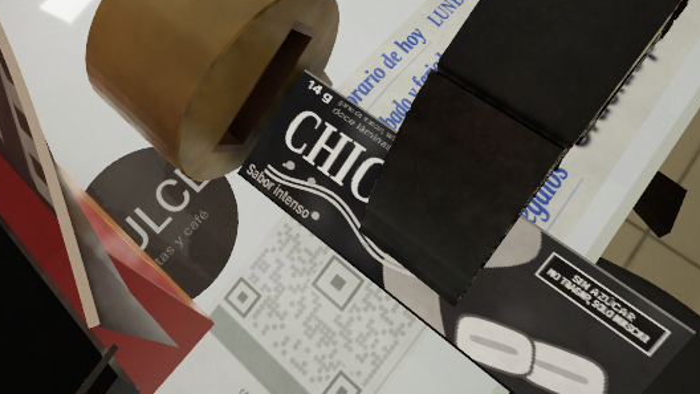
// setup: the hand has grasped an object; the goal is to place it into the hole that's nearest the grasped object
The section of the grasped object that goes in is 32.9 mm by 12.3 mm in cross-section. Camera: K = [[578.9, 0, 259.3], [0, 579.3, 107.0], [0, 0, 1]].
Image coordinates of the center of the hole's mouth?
[265, 90]
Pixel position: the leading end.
[277, 123]
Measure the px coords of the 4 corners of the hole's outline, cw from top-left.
[291, 28], [312, 37], [242, 144], [217, 145]
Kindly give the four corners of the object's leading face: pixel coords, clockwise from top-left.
[303, 68], [318, 79], [252, 174], [233, 170]
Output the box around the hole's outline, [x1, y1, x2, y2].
[217, 28, 312, 145]
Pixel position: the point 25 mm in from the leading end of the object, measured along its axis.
[349, 177]
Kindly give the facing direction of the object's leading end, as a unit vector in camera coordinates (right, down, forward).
[-0.72, -0.53, 0.44]
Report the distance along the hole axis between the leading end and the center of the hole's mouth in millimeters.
2 mm
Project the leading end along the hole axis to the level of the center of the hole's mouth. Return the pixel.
[272, 120]
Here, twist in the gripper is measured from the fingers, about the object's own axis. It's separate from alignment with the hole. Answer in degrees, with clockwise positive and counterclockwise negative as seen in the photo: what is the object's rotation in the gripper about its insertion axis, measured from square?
+11°
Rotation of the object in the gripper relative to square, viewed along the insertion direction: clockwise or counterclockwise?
Clockwise
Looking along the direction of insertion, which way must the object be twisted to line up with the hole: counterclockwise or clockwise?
counterclockwise
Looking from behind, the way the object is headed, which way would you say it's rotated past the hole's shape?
Clockwise.
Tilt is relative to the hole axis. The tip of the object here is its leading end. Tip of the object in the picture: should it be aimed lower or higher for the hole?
higher
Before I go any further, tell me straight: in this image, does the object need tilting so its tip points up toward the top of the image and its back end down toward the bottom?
Yes
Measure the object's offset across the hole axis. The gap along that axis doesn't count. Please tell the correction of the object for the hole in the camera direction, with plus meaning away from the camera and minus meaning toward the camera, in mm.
-16 mm
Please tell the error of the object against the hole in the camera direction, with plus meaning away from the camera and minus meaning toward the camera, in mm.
+16 mm
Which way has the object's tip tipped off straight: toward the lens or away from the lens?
Away from the lens, by 3°.
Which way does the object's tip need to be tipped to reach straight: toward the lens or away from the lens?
Toward the lens, by 3°.
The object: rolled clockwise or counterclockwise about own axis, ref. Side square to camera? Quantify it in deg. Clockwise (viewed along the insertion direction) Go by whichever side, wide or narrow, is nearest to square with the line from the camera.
5° counterclockwise
